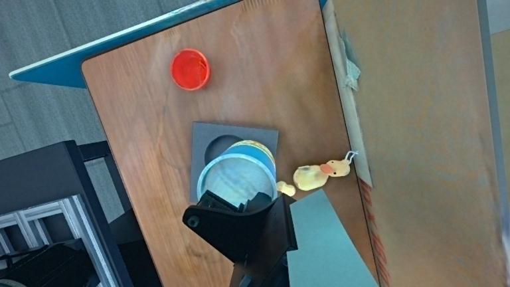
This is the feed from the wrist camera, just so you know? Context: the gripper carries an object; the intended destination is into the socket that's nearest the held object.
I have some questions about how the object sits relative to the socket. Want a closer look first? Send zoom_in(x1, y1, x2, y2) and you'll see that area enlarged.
zoom_in(190, 60, 350, 220)
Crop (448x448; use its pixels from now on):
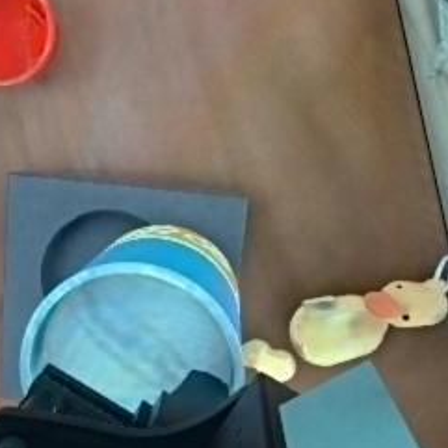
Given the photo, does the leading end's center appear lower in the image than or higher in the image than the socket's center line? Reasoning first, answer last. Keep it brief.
Leading end at (163, 299), socket at (109, 279)
Gap along the axis ≈ 17.8 mm
Pushed straight in, it lands at (168, 288)
Its miss has a component of 8.0 px down in the image
Scale that way ≈ 2.13 px/mm
Offset = 8.0 / 2.13 = 3.8 mm
Answer: lower
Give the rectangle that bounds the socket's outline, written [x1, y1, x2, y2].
[40, 210, 179, 346]
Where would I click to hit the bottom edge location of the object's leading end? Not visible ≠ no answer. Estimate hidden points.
(163, 371)
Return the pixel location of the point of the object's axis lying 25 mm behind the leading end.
(155, 317)
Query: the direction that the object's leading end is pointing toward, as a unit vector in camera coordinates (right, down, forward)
[0.09, -0.16, 0.98]
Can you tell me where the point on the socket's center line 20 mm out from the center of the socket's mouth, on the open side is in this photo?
(99, 290)
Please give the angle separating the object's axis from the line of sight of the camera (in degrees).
17
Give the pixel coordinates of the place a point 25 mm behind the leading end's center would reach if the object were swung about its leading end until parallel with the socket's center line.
(155, 317)
